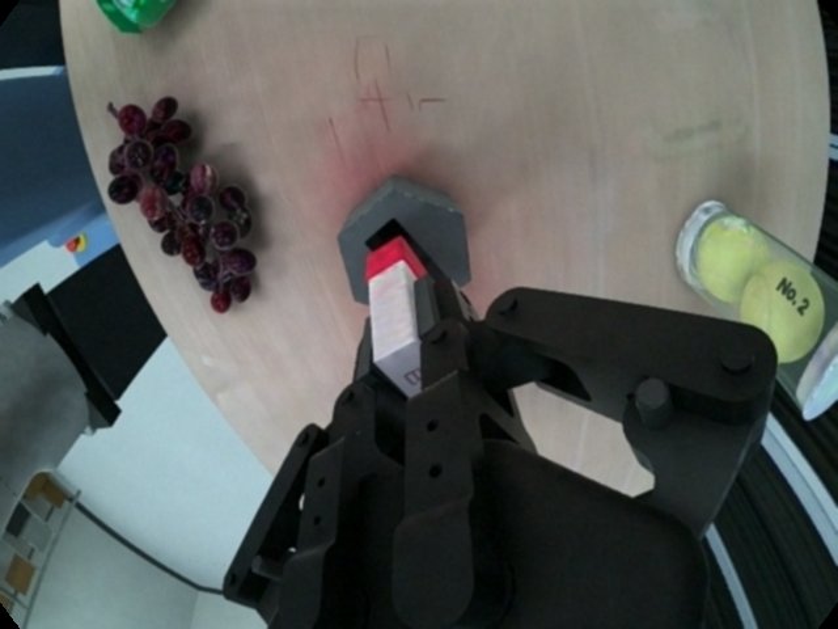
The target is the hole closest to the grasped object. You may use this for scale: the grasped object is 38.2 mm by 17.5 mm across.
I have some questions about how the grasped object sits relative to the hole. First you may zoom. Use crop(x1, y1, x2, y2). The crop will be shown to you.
crop(280, 160, 510, 390)
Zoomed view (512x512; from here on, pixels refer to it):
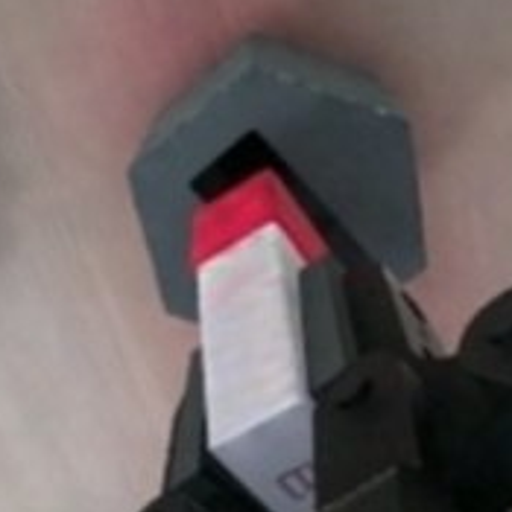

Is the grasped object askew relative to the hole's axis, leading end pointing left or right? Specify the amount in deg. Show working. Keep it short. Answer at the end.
Leading end at [285, 263]
30 mm back along its center line: [298, 349]
If it were straight, that would be at [290, 341]
The difference has a component of 7.7 px right
At about 6.16 px/mm, that's 7.7 / 6.16 = 1.2 mm
Its back end leans asin(1.2 / 30) = 2° that way, so its leading end points left
Answer: 2 degrees left

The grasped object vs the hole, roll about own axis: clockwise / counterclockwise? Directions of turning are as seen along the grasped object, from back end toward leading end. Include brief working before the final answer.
Across its leading end, its midline runs from [247, 285] to [323, 240]
Matched to the hole, that would run from [251, 289] to [319, 236]
So it's rolled about 8° clockwise
Answer: Clockwise

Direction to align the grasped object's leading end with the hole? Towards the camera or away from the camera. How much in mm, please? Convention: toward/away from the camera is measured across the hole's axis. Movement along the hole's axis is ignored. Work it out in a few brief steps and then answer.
Leading end at [285, 263], hole at [281, 221]
Gap along the axis ≈ 14.7 mm
Pushed straight in, it lands at [283, 234]
Its miss has a component of 12.8 px away from the camera
Scale that way ≈ 4.34 px/mm
Offset = 12.8 / 4.34 = 2.9 mm
Answer: 2.9 mm towards

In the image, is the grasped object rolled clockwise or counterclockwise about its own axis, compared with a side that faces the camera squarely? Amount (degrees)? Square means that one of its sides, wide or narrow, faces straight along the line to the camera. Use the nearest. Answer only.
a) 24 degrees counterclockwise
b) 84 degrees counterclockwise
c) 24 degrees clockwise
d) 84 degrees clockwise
a

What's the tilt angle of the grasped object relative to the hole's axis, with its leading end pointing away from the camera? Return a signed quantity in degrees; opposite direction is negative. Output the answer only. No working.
-3

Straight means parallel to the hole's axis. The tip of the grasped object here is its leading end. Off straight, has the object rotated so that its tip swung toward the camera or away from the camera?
Toward the camera
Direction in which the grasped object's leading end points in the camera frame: [-0.10, -0.56, 0.82]
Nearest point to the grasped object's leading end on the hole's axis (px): [283, 249]
